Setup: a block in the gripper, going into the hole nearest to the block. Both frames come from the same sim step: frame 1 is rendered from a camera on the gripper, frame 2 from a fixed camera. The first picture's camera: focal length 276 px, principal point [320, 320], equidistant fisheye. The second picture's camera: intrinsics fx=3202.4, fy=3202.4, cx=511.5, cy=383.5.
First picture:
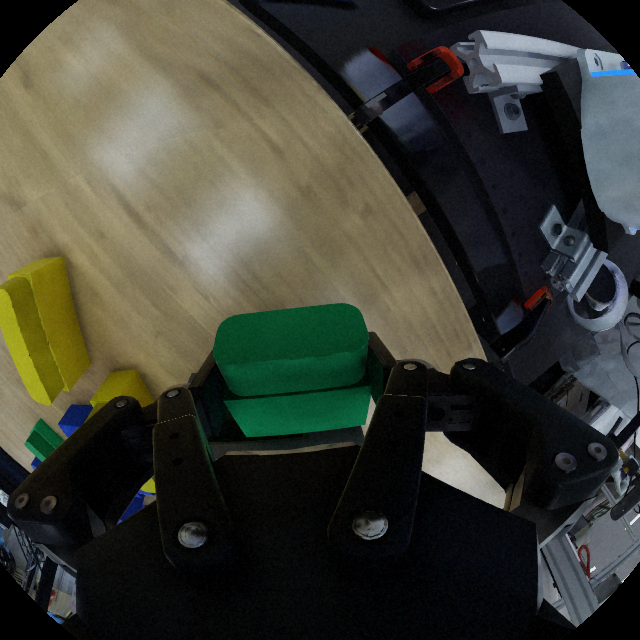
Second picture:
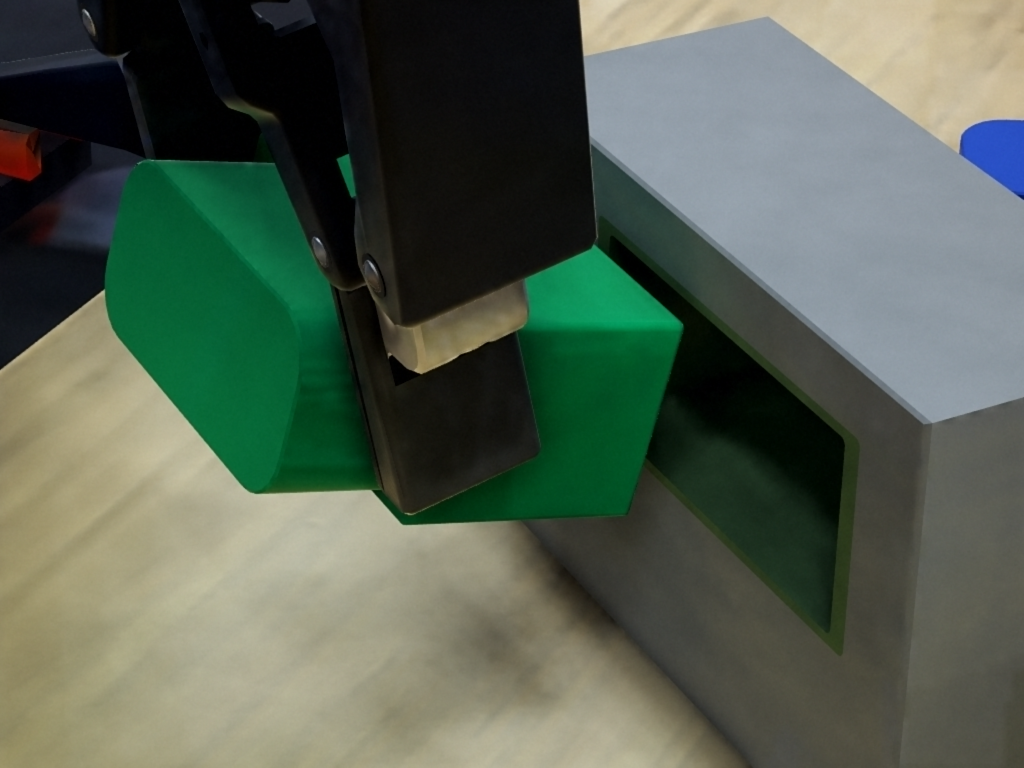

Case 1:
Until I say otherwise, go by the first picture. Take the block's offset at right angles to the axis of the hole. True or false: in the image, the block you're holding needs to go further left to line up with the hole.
True
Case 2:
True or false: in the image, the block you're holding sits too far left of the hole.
False
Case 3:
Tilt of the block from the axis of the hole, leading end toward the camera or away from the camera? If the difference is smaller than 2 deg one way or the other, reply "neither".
away
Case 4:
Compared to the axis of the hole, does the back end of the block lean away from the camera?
no
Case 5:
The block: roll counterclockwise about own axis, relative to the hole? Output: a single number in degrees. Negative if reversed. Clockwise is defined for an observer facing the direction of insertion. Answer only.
-0.8
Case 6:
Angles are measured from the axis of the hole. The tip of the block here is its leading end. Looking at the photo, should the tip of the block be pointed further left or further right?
It should be pointed further left.
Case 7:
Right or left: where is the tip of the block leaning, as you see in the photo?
right
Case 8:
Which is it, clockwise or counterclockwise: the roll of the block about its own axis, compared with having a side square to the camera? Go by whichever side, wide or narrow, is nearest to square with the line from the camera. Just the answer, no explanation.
clockwise
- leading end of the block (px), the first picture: [303, 407]
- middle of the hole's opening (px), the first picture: [246, 419]
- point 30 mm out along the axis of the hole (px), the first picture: [234, 380]
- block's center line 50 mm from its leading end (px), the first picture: [291, 346]
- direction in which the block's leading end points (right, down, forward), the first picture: [0.05, 0.74, 0.67]
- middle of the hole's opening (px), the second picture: [715, 427]
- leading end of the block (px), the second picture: [548, 320]
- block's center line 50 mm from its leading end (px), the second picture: [250, 321]
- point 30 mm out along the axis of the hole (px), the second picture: [530, 478]
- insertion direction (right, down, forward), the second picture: [0.88, -0.23, 0.40]
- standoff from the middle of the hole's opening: 9 mm
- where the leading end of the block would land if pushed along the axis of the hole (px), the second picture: [601, 306]
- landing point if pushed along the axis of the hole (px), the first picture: [304, 418]
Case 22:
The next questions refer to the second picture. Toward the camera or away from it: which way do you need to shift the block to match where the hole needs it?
Toward
